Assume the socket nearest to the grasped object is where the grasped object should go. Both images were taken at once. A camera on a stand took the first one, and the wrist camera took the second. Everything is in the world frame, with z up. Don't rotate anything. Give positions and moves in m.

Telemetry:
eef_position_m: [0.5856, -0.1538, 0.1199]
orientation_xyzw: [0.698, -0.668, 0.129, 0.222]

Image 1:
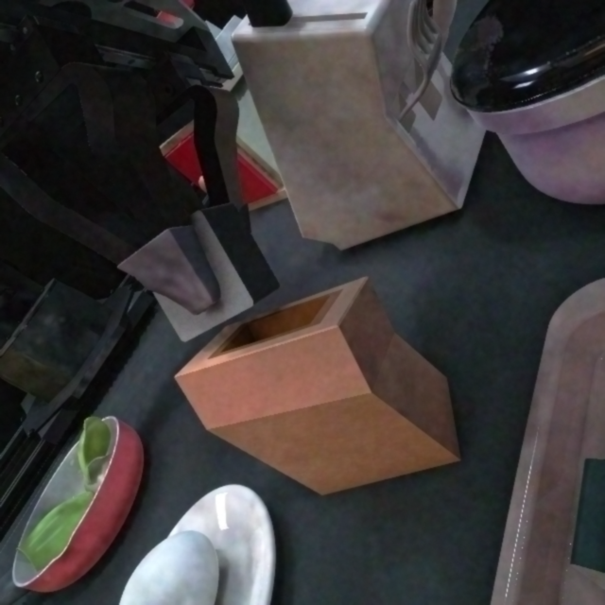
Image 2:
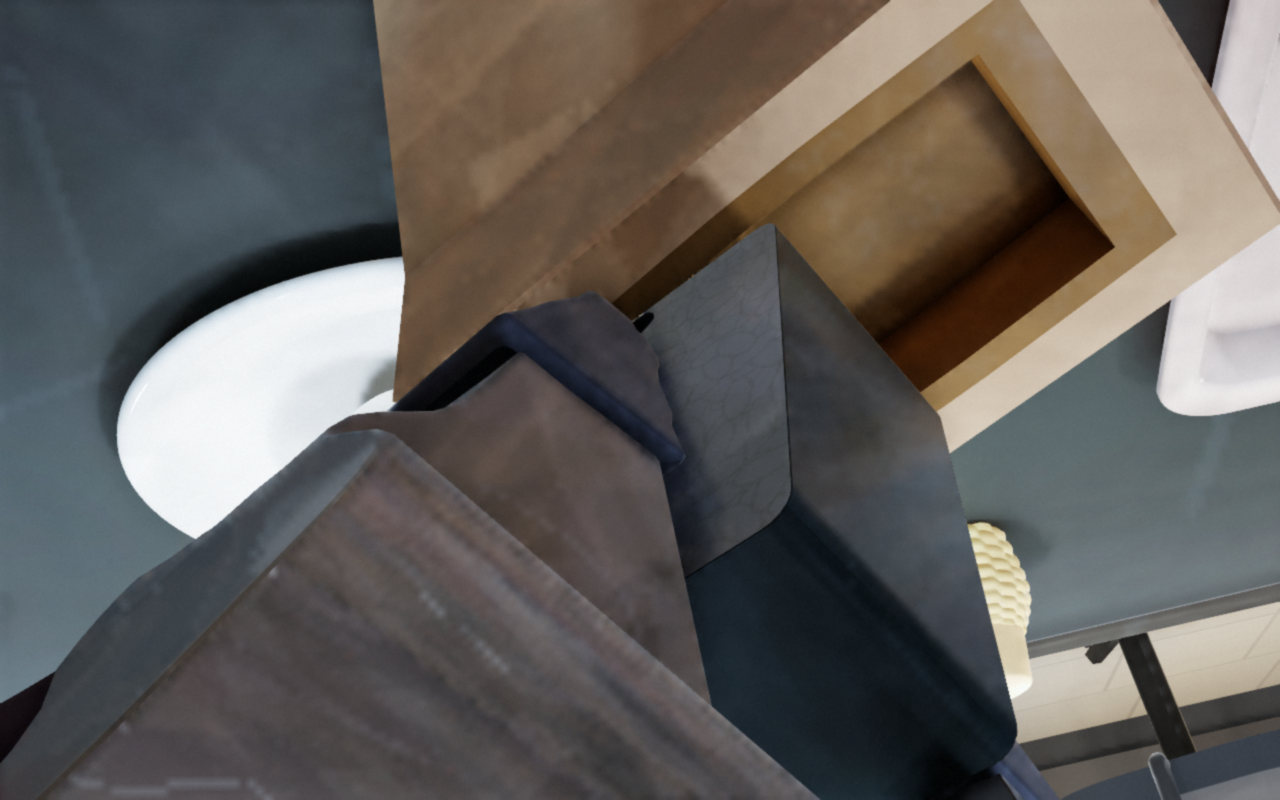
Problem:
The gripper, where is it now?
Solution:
[0.5856, -0.1538, 0.1199]
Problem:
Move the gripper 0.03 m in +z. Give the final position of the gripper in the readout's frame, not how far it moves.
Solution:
[0.5856, -0.1538, 0.1499]
